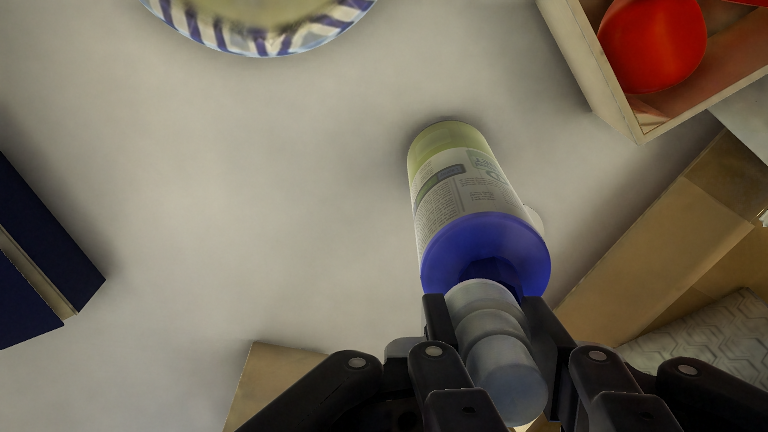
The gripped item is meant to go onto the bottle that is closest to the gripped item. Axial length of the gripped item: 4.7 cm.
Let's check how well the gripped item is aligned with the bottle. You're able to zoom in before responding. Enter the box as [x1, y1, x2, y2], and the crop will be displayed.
[350, 132, 650, 432]
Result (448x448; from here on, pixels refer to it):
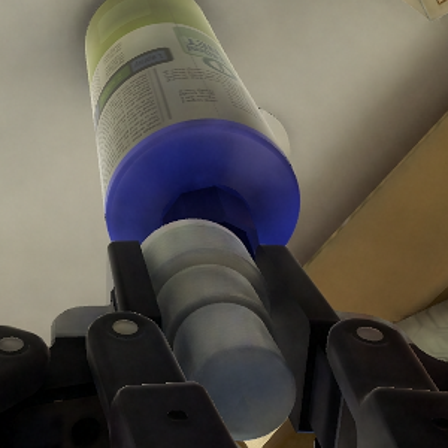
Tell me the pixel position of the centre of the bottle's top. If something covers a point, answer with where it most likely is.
(216, 255)
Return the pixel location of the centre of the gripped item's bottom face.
(190, 277)
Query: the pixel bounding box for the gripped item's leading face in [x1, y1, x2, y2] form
[129, 218, 252, 334]
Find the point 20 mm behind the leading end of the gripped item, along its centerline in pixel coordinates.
(207, 317)
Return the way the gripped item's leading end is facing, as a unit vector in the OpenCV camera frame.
[0.00, -0.21, 0.98]
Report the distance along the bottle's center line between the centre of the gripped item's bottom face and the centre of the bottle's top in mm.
11.9 mm
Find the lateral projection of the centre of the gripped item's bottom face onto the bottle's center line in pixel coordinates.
(226, 287)
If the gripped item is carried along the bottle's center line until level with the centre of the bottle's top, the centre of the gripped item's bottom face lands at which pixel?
(182, 245)
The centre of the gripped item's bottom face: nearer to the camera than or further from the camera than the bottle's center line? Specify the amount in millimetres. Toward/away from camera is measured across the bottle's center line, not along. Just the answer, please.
5.4 mm nearer
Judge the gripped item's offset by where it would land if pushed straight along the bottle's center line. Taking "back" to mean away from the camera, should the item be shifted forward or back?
back
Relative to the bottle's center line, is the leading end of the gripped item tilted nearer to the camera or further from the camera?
further
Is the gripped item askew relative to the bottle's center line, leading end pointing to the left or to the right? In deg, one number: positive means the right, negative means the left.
-4
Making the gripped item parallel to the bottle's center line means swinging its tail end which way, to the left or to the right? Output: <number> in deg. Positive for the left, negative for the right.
+4
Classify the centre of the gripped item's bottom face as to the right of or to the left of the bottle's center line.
left
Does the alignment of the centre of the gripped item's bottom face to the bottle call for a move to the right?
yes
